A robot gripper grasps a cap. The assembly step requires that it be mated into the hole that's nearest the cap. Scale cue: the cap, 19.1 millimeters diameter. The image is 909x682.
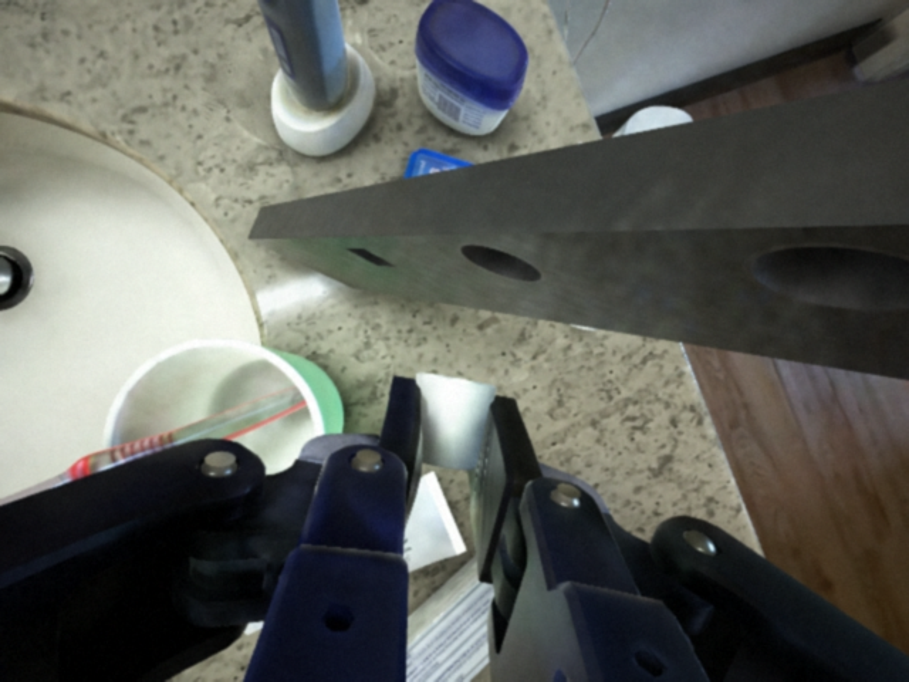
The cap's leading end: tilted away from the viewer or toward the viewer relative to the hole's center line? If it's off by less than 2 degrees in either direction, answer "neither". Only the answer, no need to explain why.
neither
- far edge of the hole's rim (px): (496, 273)
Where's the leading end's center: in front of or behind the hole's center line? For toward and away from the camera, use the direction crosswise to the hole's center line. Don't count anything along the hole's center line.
behind
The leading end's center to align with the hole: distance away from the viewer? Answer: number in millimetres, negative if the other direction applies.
-2.6
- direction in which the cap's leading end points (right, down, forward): [0.18, -0.98, 0.11]
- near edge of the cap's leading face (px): (457, 378)
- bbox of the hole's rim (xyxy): [460, 245, 541, 281]
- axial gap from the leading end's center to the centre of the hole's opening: 28.5 mm
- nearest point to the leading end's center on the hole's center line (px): (457, 379)
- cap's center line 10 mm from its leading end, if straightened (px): (441, 420)
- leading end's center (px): (457, 379)
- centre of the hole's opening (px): (500, 264)
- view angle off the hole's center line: 75 degrees
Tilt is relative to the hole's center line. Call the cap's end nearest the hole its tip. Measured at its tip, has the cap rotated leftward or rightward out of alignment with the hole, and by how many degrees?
Leftward, 10°
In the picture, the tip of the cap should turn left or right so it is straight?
right
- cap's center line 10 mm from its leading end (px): (449, 422)
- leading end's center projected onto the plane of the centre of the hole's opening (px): (499, 266)
